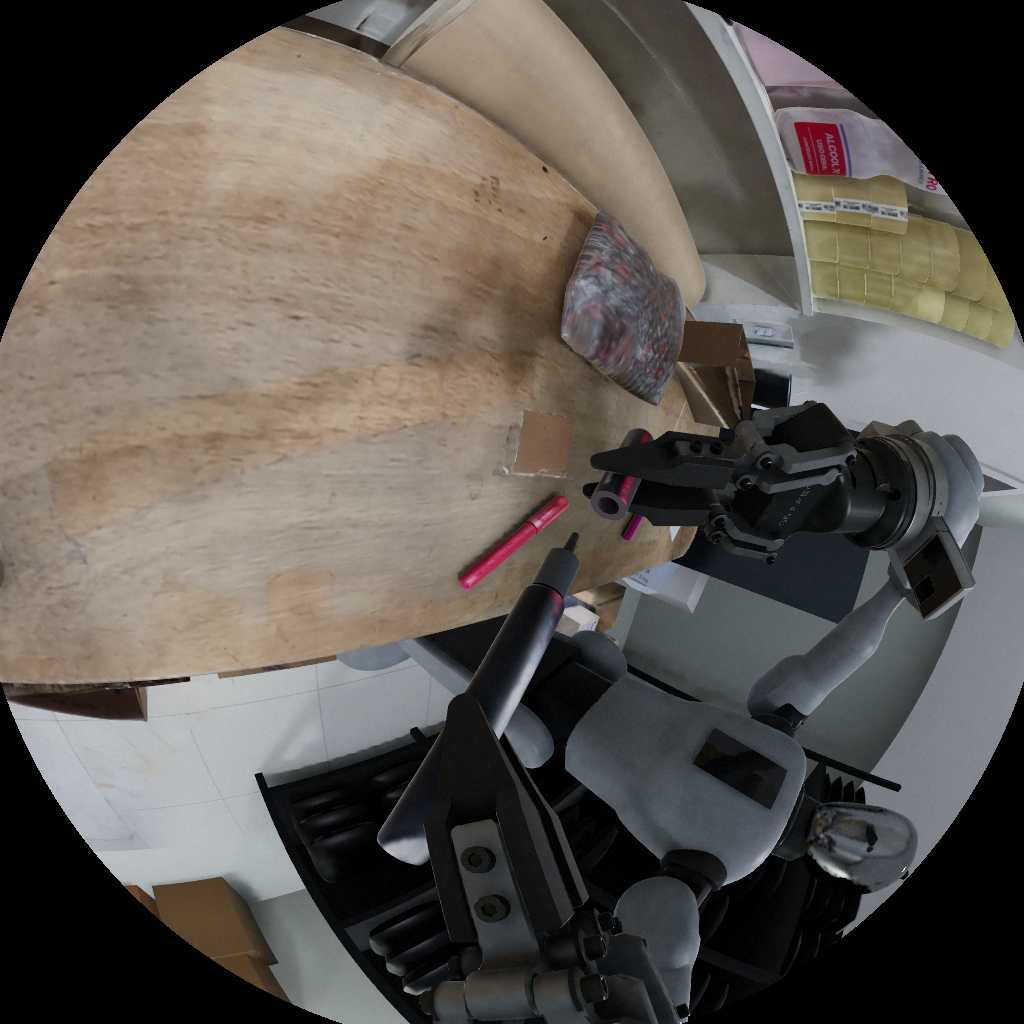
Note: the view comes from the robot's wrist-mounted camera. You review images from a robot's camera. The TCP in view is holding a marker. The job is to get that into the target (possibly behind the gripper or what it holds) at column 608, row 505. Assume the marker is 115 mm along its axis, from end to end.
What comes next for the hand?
Swing the marker's tail end 3° left and 4° farther from the camera, pivoting on its leading end. Shift the marker 5.6 mm right. Then push it straight in.
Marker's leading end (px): (575, 534)
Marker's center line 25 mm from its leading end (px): (549, 588)
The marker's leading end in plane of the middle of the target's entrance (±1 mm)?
No
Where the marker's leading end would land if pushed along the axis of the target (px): (596, 497)
